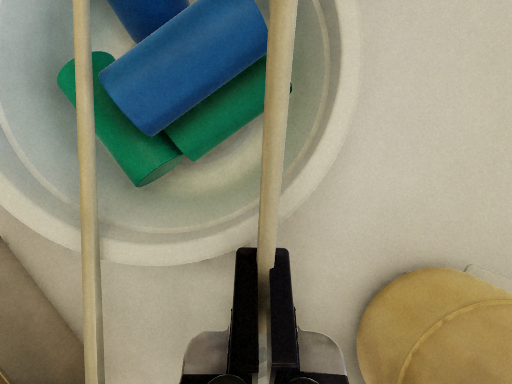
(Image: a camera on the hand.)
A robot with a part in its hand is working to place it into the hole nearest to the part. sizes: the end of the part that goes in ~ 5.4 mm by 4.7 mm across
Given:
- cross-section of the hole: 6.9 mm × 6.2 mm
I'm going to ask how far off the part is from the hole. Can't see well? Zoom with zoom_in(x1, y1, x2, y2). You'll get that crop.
zoom_in(200, 270, 310, 380)
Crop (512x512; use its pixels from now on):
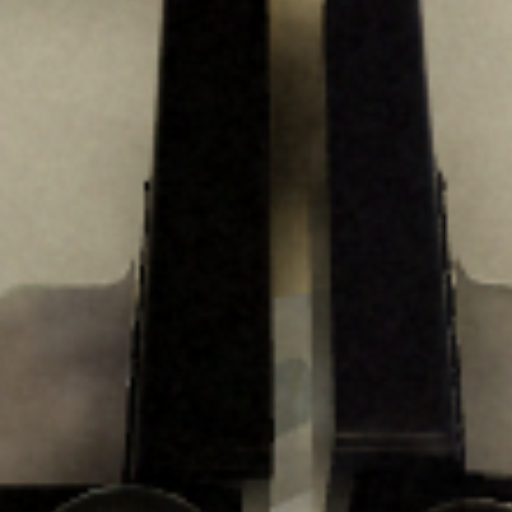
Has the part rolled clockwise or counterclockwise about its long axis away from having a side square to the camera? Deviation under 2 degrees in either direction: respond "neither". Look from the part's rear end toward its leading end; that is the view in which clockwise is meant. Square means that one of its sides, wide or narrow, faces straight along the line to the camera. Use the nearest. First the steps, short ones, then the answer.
Across its leading end, its midline runs from [250, 275] to [314, 270]
Square to the camera, that would run from [249, 270] to [314, 276]
So it's rolled about 10° counterclockwise
Final answer: counterclockwise
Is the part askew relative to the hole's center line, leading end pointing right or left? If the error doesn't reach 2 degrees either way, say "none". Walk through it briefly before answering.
Leading end at [282, 273]
20 mm back along its center line: [293, 115]
If it were straight, that would be at [292, 82]
The difference has a component of 2.8 px right
At about 13.29 px/mm, that's 2.8 / 13.29 = 0.2 mm
Its rear end leans asin(0.2 / 20) = 1° that way, so its leading end points left
Final answer: none
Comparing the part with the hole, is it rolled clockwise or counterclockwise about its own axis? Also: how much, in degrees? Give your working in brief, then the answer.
Across its leading end, its midline runs from [250, 275] to [314, 270]
Matched to the hole, that would run from [253, 286] to [310, 259]
So it's rolled about 21° clockwise
Final answer: 21 degrees clockwise
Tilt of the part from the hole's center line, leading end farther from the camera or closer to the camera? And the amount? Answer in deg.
9 degrees farther
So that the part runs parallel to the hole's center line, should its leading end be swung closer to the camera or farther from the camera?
closer
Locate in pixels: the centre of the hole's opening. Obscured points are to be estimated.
[283, 397]
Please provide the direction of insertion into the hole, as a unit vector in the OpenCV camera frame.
[-0.03, 0.92, 0.40]
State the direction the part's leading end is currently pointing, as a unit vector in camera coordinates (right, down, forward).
[-0.03, 0.84, 0.54]
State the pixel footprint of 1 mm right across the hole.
11.6
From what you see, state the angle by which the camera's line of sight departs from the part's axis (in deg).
32
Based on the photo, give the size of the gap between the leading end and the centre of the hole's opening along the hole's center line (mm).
14.6
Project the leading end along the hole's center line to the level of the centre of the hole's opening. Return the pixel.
[275, 395]
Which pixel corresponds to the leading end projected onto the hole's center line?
[289, 274]
